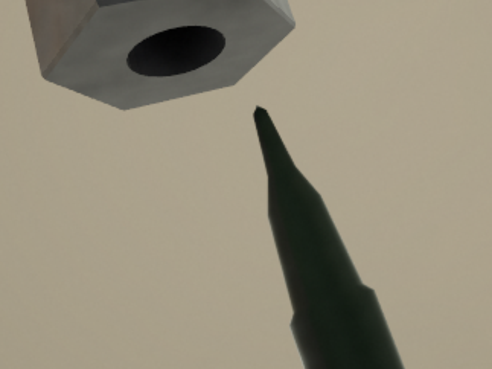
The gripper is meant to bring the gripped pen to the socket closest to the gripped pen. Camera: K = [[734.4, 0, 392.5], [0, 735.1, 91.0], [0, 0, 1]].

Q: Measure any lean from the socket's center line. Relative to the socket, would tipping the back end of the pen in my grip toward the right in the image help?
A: No
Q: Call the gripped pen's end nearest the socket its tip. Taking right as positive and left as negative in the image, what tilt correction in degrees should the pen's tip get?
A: 2°
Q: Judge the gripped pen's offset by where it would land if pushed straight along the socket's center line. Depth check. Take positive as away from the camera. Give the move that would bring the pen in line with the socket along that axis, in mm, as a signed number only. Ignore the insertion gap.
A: -4
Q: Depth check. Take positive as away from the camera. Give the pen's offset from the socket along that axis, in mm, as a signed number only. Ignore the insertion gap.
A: +4
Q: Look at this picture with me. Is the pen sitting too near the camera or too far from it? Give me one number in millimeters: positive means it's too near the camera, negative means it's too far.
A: -4 mm
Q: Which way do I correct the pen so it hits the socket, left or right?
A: left
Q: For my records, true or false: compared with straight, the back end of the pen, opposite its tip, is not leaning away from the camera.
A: False
